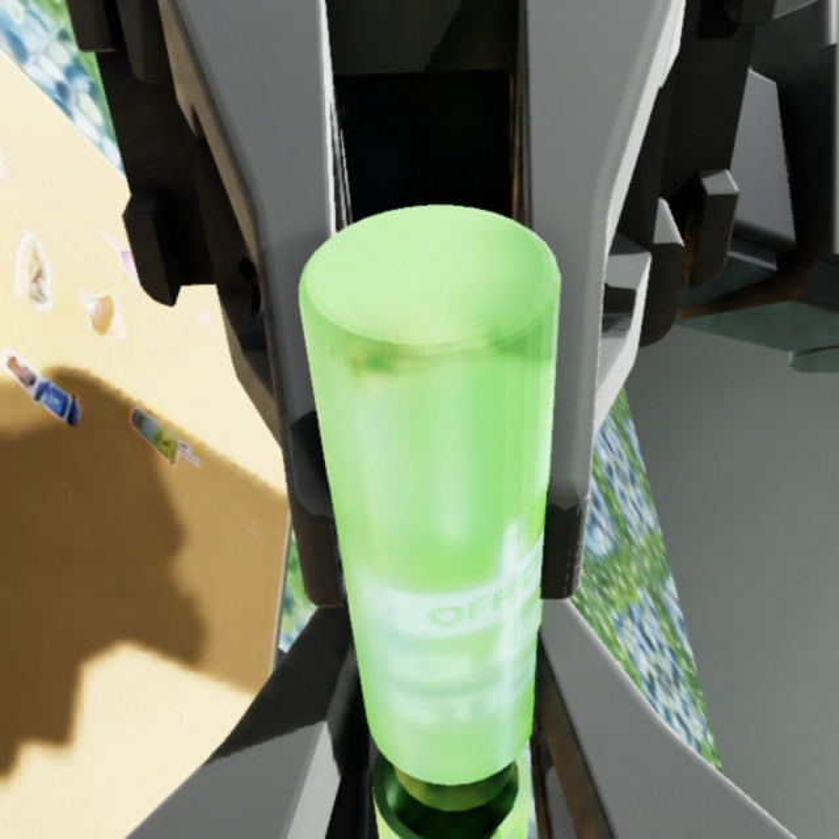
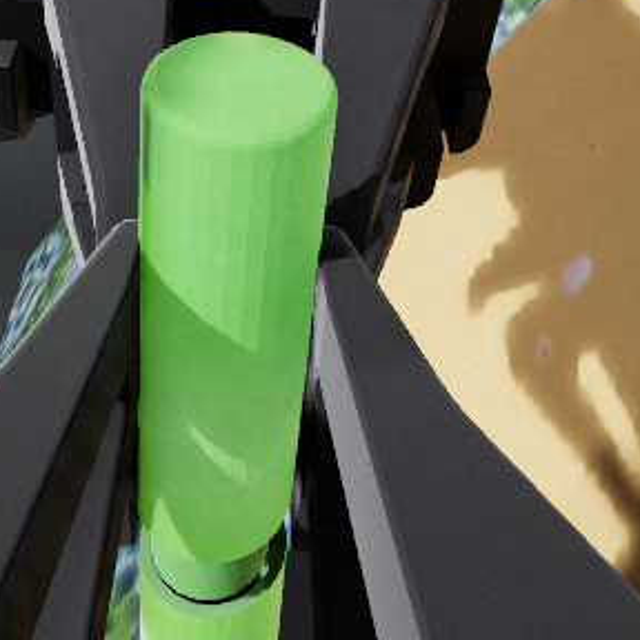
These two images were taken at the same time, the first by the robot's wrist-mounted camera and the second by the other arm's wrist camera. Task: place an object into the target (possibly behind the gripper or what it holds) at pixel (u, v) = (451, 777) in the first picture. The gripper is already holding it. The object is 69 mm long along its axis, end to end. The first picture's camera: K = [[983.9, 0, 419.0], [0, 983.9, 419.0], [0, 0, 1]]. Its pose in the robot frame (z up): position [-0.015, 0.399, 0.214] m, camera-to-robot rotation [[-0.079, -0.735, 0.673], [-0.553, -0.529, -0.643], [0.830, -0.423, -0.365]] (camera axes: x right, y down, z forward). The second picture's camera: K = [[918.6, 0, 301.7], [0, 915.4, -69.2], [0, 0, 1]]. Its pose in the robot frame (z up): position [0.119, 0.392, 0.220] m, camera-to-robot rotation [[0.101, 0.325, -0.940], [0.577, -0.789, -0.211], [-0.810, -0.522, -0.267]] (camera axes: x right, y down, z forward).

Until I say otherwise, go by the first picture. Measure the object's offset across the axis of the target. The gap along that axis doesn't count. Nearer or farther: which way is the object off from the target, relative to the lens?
Farther
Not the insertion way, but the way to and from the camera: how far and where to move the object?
1.8 mm closer to the camera
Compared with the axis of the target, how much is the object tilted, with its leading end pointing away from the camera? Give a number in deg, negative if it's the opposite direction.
1.0
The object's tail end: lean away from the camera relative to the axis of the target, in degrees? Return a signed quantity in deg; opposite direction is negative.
-1.0
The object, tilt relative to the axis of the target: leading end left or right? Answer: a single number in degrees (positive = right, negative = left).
0.9
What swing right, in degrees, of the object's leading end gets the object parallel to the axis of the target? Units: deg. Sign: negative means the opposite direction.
-0.9
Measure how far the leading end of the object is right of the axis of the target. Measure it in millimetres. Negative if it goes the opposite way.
0.3
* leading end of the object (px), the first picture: (453, 751)
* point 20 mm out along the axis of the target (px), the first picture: (449, 682)
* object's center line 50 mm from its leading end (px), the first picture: (438, 451)
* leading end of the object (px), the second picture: (210, 538)
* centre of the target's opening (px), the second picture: (213, 537)
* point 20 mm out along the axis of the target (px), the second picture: (218, 432)
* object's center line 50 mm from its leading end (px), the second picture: (230, 227)
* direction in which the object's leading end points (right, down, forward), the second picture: [-0.08, 0.91, 0.40]
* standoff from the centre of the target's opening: 2.8 mm
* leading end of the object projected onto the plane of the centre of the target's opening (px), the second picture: (209, 552)
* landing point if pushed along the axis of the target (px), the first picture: (454, 763)
